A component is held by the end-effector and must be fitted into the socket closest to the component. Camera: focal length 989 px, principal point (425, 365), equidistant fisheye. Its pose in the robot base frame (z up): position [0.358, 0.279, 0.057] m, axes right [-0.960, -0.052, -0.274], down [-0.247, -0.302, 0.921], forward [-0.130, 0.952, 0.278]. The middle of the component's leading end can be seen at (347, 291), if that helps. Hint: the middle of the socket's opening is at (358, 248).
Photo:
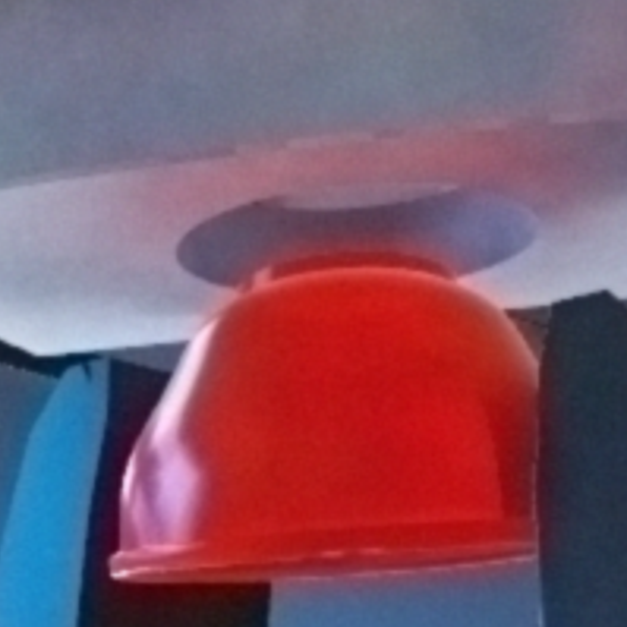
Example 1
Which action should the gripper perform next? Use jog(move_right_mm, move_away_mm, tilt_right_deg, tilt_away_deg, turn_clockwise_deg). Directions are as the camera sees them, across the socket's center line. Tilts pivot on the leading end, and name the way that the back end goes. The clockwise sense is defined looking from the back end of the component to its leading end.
jog(1.5, 6.8, 1, 4, 0)

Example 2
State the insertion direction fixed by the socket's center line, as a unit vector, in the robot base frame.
[0.31, 0.46, -0.83]

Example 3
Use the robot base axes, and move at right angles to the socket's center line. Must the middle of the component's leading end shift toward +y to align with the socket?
Yes

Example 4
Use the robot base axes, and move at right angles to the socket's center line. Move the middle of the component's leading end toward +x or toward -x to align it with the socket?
-x

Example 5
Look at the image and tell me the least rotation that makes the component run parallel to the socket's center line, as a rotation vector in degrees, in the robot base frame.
[-3, 0, -1]
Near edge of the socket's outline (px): (355, 184)
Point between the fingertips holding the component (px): (380, 395)
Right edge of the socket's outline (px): (537, 235)
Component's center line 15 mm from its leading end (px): (357, 441)
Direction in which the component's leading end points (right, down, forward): [-0.08, -0.97, 0.24]
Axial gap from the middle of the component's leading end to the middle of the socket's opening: 6 mm
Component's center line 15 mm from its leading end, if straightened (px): (359, 442)
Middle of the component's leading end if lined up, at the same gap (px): (362, 306)
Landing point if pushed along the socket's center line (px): (342, 229)
